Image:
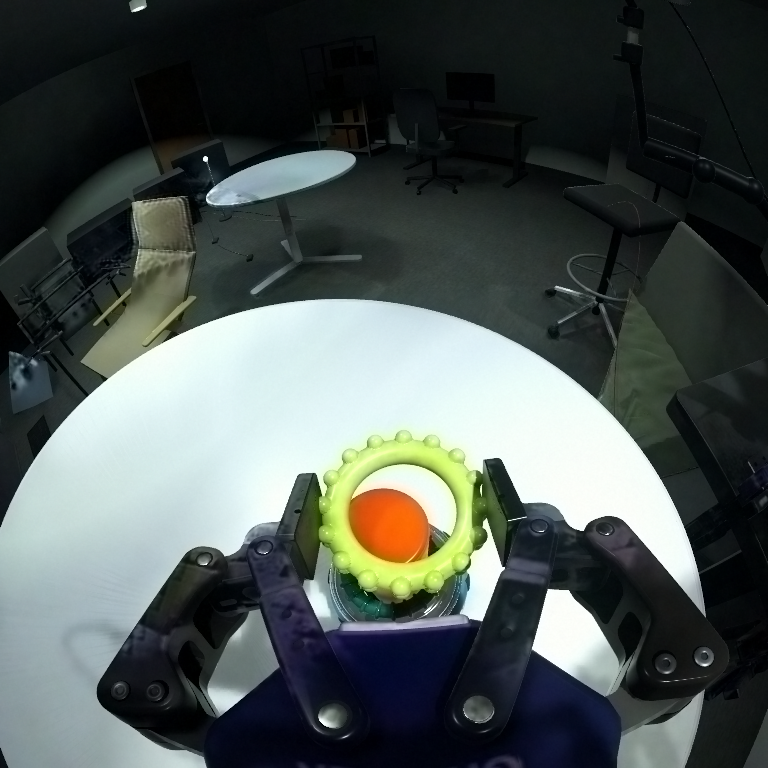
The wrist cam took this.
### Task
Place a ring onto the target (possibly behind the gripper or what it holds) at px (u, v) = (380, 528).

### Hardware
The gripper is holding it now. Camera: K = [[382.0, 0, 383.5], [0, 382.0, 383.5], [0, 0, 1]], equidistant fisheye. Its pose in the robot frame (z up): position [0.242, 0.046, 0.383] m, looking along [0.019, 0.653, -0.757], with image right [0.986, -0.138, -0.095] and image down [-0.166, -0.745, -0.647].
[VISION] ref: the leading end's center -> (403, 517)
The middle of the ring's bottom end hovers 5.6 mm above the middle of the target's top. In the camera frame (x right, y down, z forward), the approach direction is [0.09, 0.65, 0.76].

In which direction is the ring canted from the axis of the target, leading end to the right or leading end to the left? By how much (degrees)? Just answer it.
0°

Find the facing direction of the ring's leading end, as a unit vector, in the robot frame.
[-0.01, 0.06, -1.00]

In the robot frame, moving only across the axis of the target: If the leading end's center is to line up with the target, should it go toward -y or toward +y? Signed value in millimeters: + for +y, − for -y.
-1.5

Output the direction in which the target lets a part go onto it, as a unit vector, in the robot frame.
[0.00, 0.00, -1.00]

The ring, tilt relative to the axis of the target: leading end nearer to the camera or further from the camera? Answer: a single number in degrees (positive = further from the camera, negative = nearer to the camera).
4

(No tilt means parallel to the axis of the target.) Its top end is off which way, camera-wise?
Toward the camera.

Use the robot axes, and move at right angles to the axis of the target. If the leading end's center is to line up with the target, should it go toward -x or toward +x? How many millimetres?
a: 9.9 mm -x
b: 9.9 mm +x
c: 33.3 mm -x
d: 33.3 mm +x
a

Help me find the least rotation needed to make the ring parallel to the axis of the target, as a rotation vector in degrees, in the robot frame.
[-4, 0, 0]

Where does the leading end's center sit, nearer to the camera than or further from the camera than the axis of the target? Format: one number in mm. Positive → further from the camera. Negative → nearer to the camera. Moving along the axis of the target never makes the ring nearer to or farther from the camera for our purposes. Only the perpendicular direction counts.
0.8

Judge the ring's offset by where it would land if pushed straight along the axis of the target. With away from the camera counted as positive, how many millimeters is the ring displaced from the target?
0.8 mm
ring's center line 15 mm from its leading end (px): (401, 505)
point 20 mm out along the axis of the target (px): (375, 511)
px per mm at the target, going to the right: 2.4
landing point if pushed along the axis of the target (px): (403, 521)
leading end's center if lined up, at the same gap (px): (379, 524)
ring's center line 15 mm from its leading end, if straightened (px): (401, 503)
